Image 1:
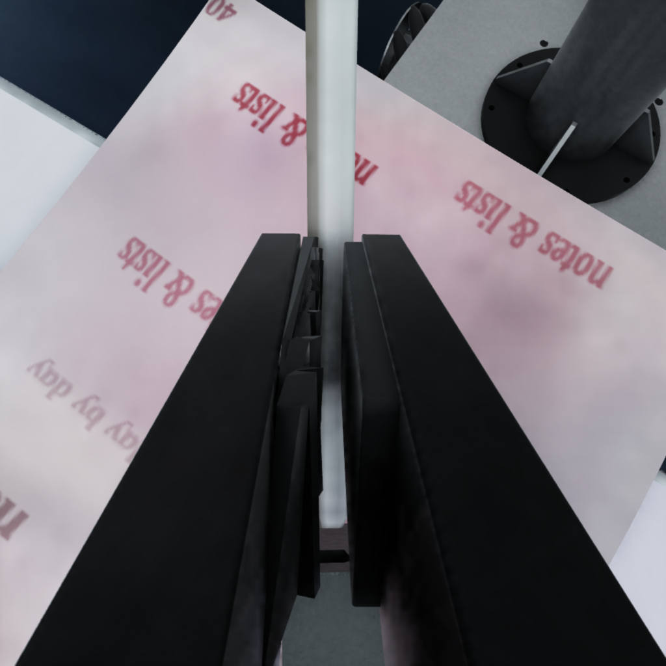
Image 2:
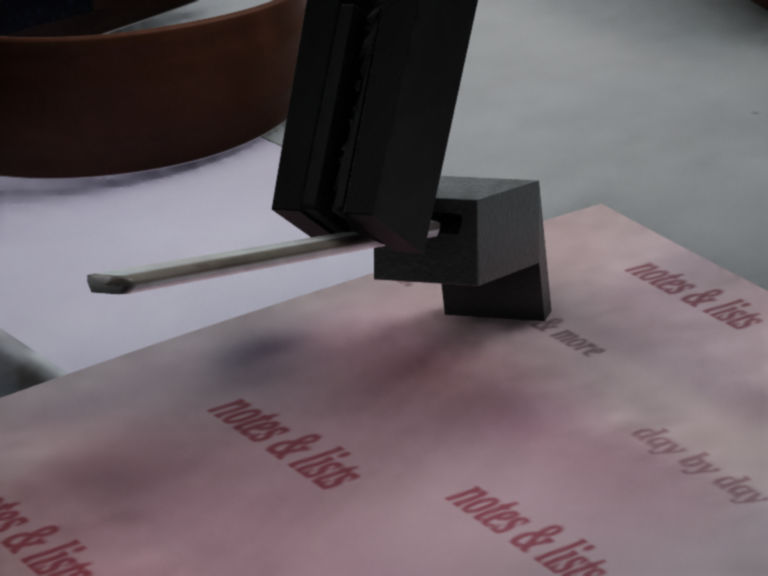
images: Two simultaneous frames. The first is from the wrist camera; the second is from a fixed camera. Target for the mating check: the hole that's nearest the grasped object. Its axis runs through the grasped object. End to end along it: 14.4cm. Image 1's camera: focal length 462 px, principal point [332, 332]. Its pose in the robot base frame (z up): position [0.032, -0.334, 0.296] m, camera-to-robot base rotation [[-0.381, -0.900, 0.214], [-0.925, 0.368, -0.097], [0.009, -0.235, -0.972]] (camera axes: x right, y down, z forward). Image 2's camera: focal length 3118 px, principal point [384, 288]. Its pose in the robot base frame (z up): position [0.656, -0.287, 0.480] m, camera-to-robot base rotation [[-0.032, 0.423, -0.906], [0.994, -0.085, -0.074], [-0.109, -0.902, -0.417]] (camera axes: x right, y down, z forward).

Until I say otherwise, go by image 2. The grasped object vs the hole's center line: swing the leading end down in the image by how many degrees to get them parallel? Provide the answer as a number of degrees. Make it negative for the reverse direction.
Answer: -3
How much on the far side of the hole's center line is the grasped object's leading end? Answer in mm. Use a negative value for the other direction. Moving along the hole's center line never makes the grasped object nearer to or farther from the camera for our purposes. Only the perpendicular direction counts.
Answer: 0.7
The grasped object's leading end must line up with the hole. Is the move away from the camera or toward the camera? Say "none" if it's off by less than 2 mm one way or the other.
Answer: none
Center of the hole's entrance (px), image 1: [325, 556]
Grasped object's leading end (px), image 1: [328, 523]
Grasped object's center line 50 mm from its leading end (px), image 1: [330, 266]
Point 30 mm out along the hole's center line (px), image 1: [324, 404]
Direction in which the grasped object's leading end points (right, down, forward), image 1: [-0.01, 0.99, 0.11]
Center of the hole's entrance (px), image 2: [443, 223]
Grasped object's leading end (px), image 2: [429, 227]
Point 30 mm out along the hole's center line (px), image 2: [388, 240]
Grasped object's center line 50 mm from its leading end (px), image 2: [331, 244]
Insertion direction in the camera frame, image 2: [0.41, -0.15, 0.90]
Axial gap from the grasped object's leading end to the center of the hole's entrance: 6.4 mm
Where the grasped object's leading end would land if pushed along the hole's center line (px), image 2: [440, 223]
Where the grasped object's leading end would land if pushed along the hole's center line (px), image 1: [329, 555]
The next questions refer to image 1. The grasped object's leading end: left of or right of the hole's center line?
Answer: Right
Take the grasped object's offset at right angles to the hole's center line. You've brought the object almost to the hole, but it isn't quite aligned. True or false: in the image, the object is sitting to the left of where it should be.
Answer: False
